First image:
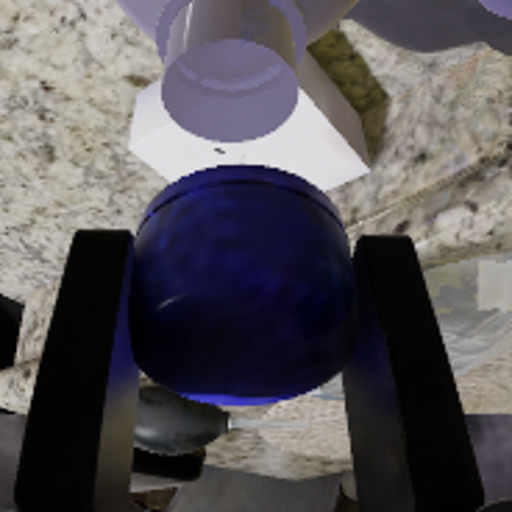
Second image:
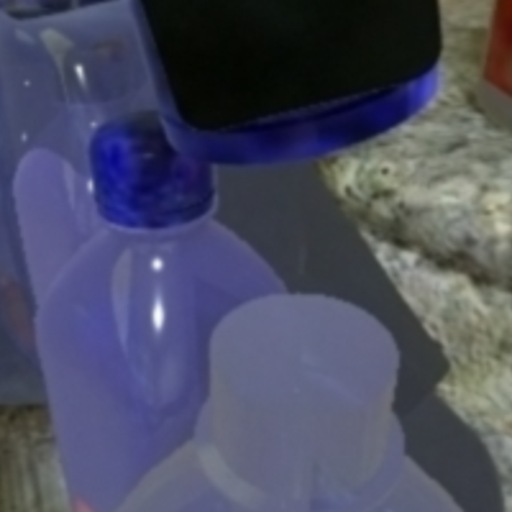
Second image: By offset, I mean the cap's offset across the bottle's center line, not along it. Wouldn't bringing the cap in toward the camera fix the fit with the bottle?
Yes
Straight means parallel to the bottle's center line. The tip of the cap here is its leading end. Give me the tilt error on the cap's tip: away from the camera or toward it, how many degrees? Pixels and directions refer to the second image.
Away from the camera, 3°
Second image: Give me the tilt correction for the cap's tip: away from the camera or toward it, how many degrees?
Toward the camera, 3°
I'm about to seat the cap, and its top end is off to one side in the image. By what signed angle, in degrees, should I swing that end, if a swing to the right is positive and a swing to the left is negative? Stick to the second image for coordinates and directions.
12°
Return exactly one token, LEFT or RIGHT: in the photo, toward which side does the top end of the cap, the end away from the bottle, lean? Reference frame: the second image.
LEFT
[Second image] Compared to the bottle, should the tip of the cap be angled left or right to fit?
Left.
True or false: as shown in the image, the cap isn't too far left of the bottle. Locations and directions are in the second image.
False
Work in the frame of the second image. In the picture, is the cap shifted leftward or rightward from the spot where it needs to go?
It's shifted leftward.
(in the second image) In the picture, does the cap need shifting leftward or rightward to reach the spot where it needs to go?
It needs shifting rightward.
